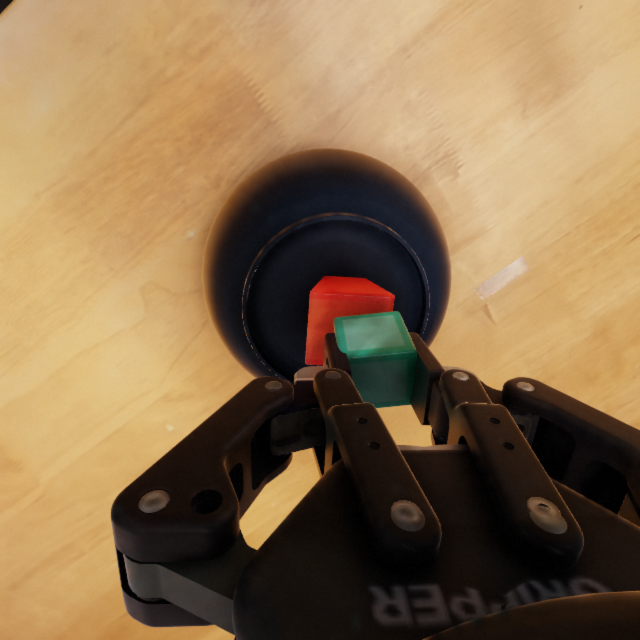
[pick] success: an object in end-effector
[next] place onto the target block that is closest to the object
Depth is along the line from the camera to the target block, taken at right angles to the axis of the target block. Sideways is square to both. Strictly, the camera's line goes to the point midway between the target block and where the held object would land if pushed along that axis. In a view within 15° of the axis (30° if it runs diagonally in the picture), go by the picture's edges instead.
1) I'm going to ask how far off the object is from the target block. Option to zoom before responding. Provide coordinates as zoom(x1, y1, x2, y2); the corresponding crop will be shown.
zoom(260, 180, 460, 380)
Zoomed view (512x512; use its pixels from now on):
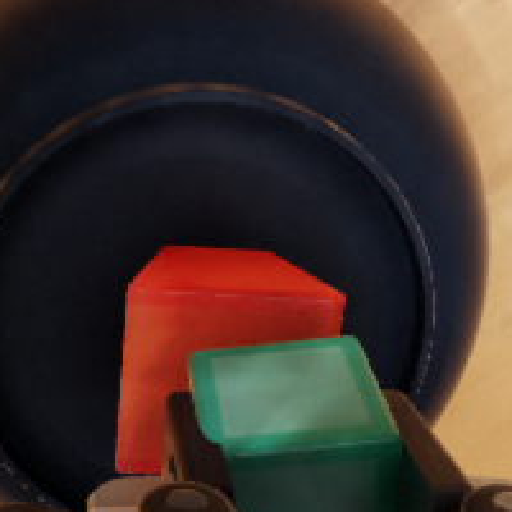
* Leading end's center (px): (274, 408)
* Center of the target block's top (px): (228, 387)
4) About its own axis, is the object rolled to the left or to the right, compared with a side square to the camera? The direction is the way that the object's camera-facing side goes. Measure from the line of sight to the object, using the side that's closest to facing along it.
Right
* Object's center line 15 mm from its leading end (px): (288, 461)
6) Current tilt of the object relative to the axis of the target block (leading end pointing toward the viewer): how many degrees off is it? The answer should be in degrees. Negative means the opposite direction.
9
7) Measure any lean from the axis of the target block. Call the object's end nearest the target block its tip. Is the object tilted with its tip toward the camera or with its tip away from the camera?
It's tilted 9° with its tip toward the camera.
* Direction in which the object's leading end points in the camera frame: [-0.05, -0.52, 0.85]
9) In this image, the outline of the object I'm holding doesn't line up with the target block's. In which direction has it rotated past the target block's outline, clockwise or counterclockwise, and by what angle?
Counterclockwise, 10°.
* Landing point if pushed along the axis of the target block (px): (259, 376)
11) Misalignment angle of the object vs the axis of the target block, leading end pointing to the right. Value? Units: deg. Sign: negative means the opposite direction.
5
